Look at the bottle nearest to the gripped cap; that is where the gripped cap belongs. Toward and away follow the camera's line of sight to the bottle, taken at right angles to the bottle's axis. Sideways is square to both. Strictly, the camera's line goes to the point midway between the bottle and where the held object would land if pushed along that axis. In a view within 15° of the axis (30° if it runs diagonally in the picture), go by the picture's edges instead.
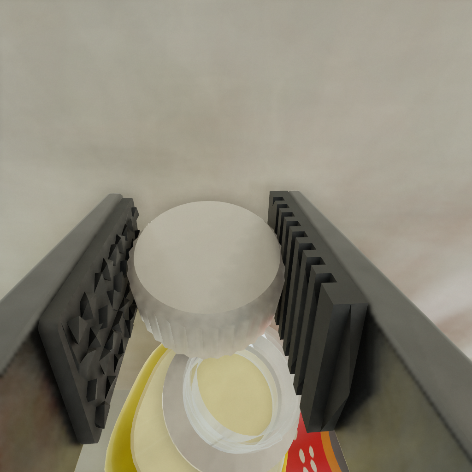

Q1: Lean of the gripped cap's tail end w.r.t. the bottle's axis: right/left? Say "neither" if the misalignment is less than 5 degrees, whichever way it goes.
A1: left
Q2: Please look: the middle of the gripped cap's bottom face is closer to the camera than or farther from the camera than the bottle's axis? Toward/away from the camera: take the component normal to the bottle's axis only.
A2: farther
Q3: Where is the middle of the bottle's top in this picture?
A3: [249, 373]
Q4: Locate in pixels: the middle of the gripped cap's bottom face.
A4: [209, 292]
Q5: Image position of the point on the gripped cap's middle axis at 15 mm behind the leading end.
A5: [208, 249]
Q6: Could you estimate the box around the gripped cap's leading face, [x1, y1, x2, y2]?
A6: [139, 241, 276, 360]
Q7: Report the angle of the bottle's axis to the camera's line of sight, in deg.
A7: 24 degrees
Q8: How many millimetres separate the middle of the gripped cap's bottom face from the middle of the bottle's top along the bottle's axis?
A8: 5.9 mm
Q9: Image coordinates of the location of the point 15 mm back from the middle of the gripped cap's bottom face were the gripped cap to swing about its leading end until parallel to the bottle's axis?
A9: [223, 251]
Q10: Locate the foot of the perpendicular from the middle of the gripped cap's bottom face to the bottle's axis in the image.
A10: [257, 364]
